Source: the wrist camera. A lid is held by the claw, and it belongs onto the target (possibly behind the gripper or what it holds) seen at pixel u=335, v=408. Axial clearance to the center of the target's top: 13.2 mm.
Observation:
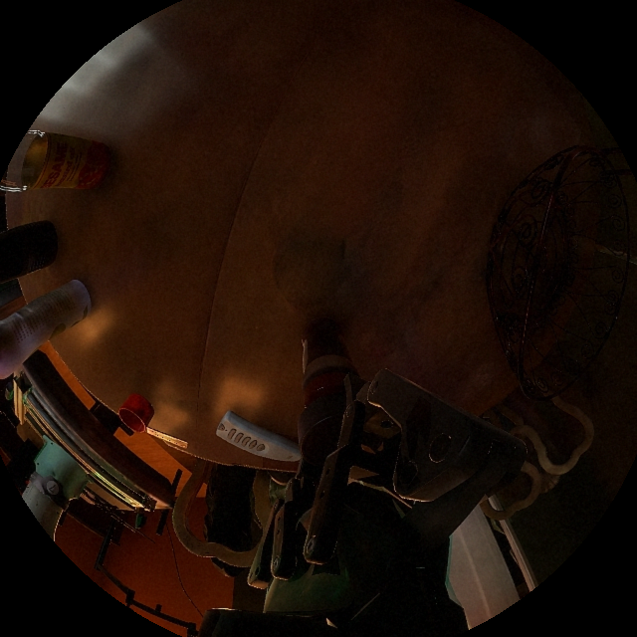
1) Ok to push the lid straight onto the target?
No. Tilt the lid's tail end 5.3° to the left and 3.7° further from the camera, pivoting on its leading end. Then guide it straight on.
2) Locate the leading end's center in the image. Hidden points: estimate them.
(337, 422)
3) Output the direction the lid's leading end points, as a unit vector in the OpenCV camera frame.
[-0.14, -0.32, 0.94]
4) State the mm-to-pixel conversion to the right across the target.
1.5
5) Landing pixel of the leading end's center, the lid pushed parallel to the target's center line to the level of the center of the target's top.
(335, 408)
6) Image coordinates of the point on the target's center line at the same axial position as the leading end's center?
(337, 422)
